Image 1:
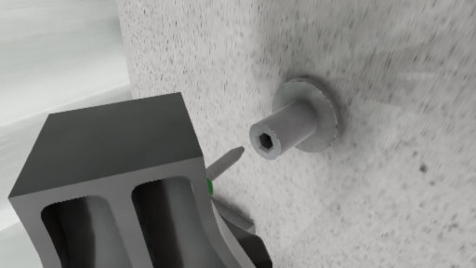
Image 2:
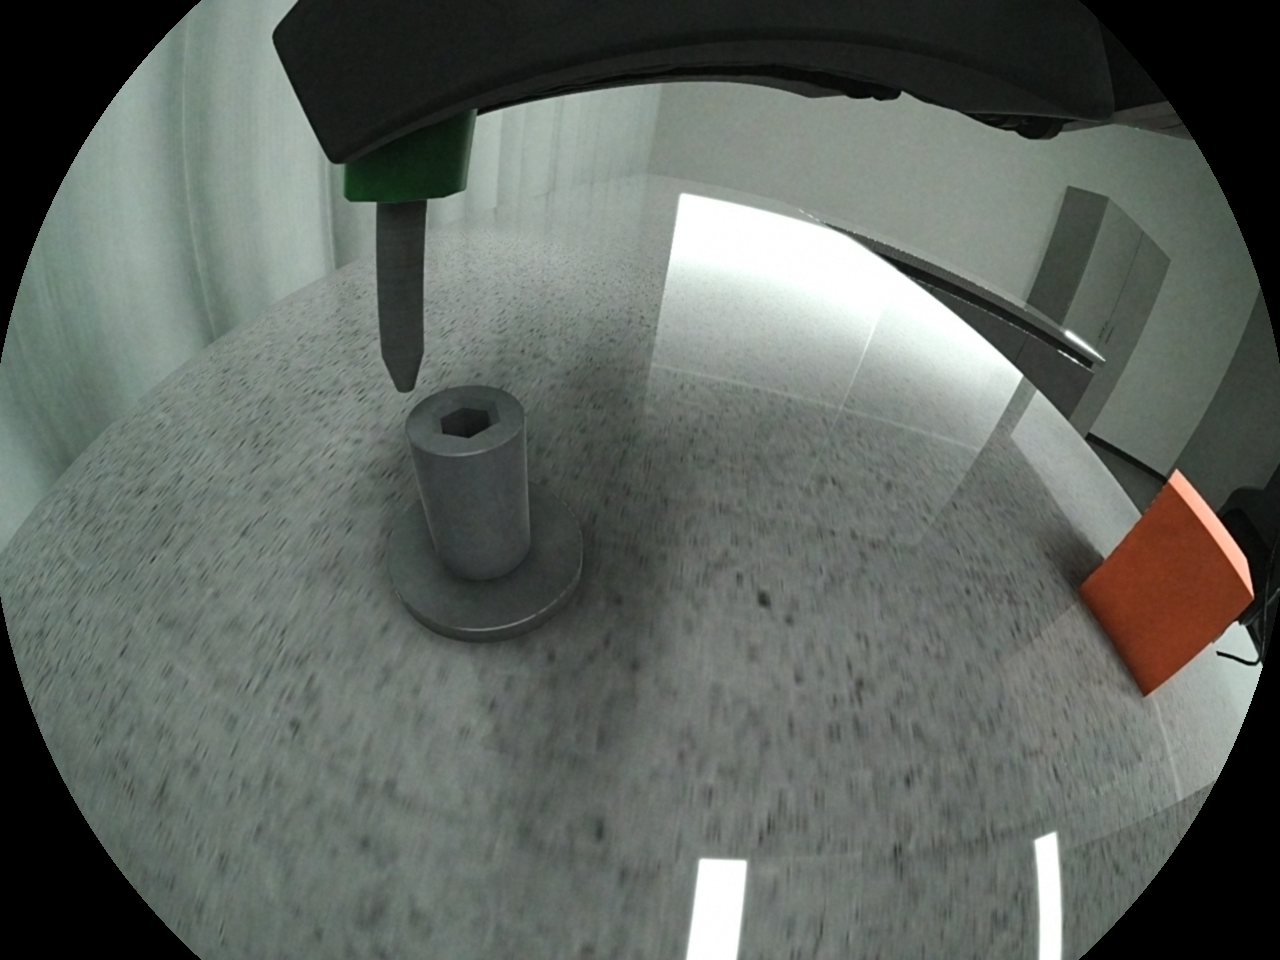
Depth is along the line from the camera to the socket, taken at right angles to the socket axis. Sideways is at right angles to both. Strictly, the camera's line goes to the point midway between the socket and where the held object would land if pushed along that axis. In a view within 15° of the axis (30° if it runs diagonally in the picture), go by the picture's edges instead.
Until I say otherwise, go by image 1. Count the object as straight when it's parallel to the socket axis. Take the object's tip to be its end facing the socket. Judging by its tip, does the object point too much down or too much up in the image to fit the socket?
up

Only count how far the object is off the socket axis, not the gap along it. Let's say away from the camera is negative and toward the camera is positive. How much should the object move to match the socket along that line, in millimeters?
+9.1 mm

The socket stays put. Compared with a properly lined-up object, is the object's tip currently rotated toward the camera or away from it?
The tip is rotated 3° away from the camera.

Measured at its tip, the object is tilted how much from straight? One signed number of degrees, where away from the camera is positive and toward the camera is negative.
+3°
